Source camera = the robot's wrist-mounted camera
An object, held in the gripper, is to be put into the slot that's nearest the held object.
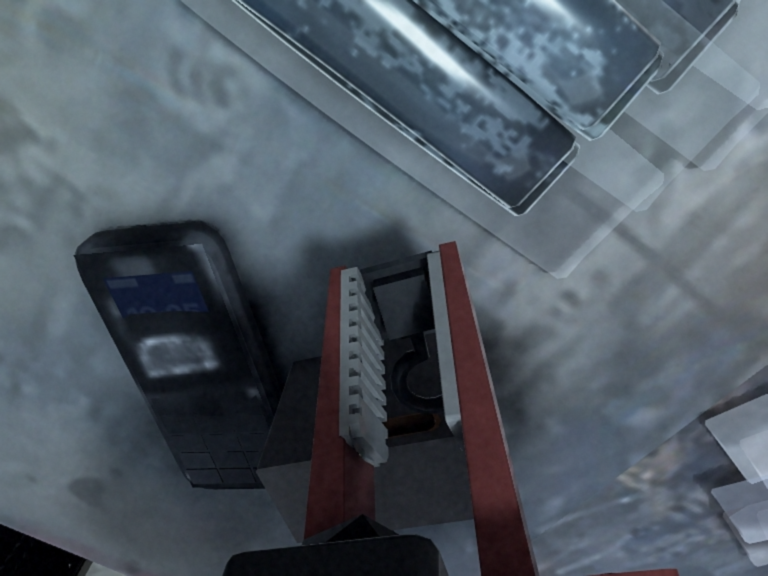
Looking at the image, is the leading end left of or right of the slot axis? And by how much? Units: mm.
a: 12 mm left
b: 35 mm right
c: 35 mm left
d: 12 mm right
d
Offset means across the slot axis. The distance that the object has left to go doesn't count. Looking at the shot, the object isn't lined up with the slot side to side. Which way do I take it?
Left
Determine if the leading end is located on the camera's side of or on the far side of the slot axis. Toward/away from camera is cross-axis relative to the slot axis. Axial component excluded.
camera's side
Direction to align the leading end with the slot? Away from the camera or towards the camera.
away
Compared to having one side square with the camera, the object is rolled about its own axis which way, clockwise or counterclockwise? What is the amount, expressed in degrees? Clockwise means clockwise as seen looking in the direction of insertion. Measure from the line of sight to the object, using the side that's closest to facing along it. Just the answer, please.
clockwise, 4.7 deg
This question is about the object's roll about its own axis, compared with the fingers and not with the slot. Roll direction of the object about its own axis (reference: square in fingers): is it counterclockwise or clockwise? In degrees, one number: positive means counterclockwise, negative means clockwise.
6.6
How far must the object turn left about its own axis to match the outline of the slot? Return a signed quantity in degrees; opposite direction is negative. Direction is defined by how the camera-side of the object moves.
5.5
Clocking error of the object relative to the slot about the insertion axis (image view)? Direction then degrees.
CCW 5.5 deg
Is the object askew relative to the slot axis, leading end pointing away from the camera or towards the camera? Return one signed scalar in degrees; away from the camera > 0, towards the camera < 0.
-6.4
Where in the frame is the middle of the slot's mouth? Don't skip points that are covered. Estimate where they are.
(397, 426)
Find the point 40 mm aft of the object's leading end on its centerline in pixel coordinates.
(398, 276)
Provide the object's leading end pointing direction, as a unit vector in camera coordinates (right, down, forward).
[0.27, 0.89, 0.36]
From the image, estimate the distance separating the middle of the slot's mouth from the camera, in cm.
15.9 cm
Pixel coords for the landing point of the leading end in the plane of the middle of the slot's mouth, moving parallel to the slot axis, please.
(444, 430)
